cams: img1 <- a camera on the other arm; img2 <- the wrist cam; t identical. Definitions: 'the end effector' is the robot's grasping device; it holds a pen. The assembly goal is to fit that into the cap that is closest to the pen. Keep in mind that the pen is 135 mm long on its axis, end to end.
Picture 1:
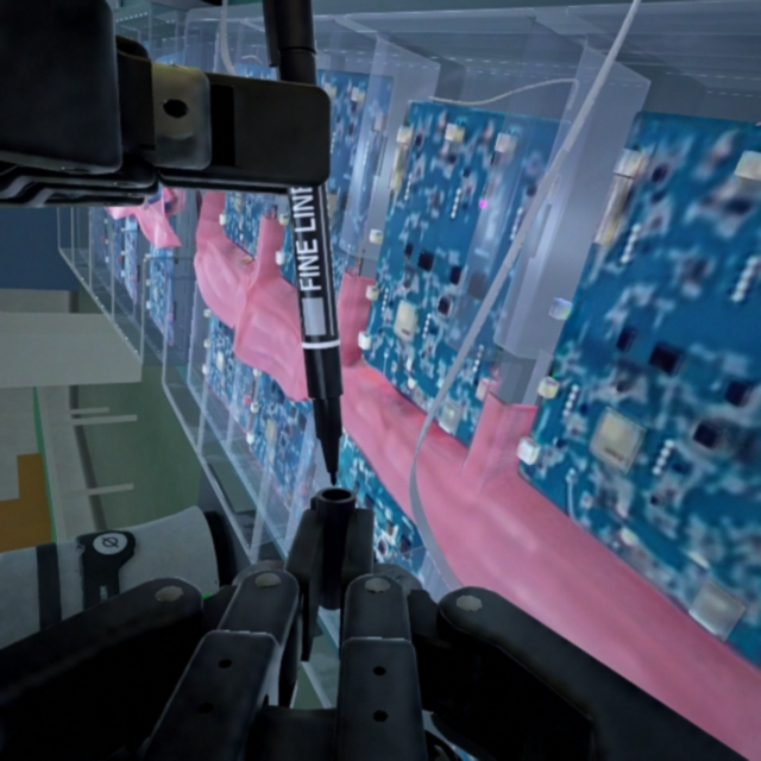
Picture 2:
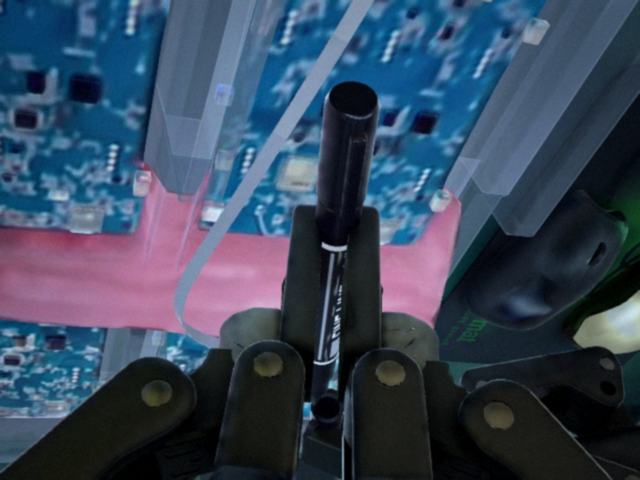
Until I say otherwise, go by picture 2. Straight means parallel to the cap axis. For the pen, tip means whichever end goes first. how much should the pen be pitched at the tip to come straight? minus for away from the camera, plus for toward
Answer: +6.3°

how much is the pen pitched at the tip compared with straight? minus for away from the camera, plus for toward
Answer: -6.3°

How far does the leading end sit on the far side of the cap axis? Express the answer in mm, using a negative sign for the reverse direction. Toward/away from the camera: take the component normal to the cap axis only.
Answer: 0.1

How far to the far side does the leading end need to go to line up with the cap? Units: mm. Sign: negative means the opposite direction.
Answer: -0.1
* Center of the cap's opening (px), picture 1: [336, 494]
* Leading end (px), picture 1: [334, 485]
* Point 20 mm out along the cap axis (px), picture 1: [338, 424]
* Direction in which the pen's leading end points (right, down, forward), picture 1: [0.06, 0.97, 0.24]
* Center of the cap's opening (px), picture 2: [327, 407]
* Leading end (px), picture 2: [314, 404]
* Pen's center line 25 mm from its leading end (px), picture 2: [318, 371]
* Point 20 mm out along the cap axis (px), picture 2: [332, 375]
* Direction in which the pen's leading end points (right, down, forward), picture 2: [-0.06, 0.58, 0.81]
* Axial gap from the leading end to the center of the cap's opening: 0.8 mm
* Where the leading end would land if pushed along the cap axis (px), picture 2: [313, 405]
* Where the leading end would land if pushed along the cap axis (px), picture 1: [333, 488]
